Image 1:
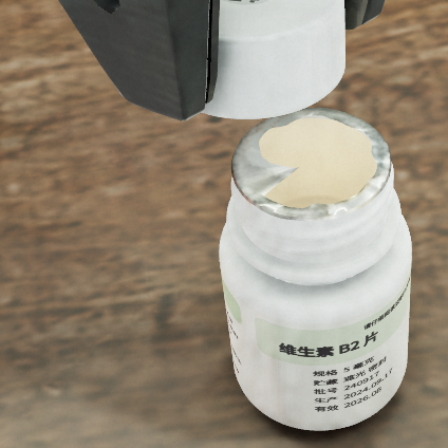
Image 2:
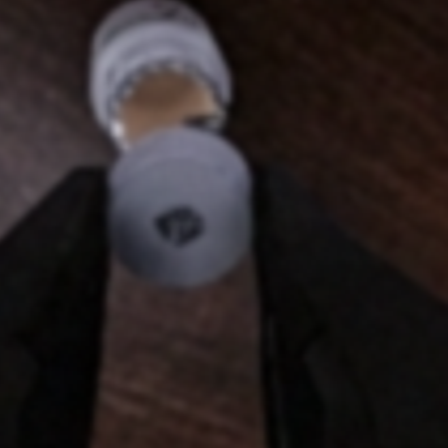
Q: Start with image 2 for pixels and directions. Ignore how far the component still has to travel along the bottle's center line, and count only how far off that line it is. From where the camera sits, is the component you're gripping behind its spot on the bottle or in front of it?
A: Behind
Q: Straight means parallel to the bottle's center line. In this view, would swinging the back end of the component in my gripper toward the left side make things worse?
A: Yes
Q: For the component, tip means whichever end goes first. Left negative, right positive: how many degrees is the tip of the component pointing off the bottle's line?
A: 6°
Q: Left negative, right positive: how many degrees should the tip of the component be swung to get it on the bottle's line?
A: -6°
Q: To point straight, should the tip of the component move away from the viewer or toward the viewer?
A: away
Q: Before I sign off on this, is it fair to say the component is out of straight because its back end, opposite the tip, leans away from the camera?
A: Yes
